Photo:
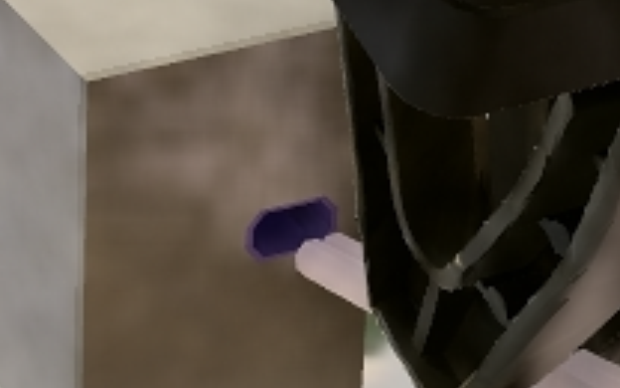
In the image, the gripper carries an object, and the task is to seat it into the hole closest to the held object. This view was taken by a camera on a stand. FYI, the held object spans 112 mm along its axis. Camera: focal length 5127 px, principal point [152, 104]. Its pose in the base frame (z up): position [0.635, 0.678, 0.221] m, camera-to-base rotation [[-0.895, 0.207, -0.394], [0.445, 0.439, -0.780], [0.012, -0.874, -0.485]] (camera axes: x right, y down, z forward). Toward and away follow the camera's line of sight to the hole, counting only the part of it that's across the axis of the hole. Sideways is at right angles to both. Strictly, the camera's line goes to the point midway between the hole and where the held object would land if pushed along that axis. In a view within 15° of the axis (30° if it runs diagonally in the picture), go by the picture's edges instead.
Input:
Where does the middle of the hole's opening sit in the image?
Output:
[291, 229]
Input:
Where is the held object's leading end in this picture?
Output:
[322, 254]
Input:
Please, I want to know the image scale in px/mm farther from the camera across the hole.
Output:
9.7
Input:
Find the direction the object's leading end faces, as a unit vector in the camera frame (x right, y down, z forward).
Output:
[-0.47, -0.23, 0.85]
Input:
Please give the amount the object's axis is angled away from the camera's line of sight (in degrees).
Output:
34 deg
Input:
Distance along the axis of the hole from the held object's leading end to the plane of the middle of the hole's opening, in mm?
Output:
0.8 mm
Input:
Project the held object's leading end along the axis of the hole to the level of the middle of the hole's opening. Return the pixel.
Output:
[317, 250]
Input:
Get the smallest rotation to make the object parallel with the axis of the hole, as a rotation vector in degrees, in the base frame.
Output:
[-12, 0, -2]
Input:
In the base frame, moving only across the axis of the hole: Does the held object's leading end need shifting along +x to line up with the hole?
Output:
Yes
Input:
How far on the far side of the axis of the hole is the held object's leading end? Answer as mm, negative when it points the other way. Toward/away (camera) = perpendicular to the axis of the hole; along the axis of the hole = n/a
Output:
3.4
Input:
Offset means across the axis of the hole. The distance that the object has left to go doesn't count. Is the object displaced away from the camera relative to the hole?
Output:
Yes
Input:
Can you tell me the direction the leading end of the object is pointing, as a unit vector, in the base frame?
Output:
[0.04, -0.98, -0.21]
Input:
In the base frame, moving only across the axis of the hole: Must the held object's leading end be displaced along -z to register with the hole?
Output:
No
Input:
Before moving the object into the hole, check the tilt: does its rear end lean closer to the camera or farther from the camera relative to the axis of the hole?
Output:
Closer
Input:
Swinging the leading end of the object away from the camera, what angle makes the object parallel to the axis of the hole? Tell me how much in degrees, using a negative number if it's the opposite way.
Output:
-8
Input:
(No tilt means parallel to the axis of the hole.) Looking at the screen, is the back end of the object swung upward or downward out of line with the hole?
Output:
upward
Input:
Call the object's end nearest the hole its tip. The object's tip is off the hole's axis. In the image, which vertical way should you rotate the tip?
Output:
Up
